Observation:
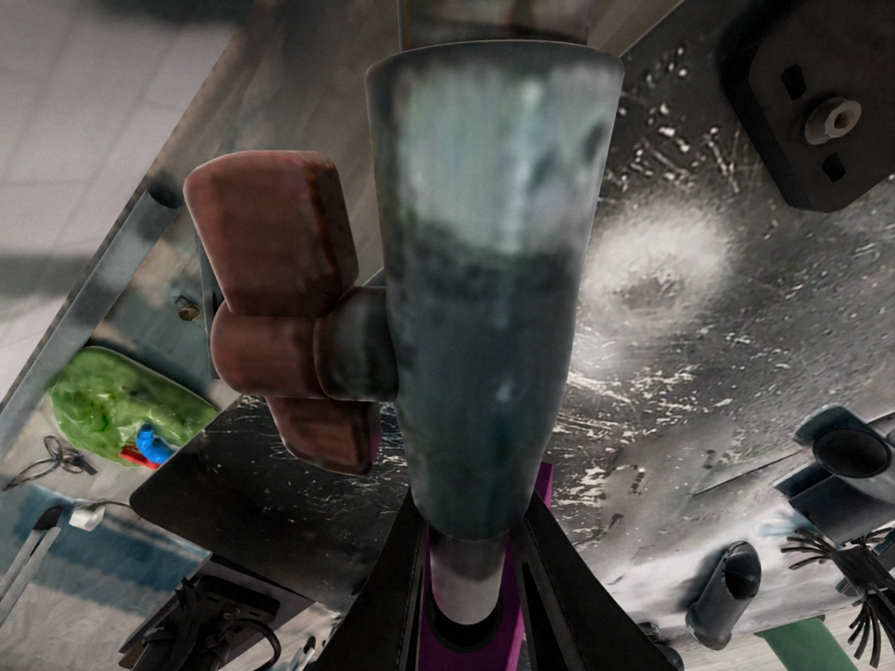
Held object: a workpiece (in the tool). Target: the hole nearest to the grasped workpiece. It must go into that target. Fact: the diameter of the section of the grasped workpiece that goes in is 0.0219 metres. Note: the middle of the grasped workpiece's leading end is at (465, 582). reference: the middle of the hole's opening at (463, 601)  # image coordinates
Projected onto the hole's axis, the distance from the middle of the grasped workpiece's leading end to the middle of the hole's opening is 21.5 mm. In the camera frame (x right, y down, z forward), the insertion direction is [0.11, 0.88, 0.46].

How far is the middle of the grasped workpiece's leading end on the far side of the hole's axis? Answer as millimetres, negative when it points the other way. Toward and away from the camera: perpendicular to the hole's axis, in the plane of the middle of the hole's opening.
-4

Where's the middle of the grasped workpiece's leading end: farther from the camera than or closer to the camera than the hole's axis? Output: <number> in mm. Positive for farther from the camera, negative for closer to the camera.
-4

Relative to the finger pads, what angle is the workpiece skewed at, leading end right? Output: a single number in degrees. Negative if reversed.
0

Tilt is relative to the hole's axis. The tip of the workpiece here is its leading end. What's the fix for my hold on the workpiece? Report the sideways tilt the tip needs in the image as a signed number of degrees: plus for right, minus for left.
6°

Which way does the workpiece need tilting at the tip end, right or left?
Right

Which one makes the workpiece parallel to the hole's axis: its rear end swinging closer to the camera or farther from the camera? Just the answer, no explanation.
farther

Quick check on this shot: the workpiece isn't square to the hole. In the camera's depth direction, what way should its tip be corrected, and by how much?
Toward the camera, 3°
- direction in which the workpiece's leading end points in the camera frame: [0.01, 0.87, 0.50]
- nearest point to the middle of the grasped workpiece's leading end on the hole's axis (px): (458, 569)
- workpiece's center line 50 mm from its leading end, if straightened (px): (448, 479)
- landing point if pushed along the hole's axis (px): (470, 613)
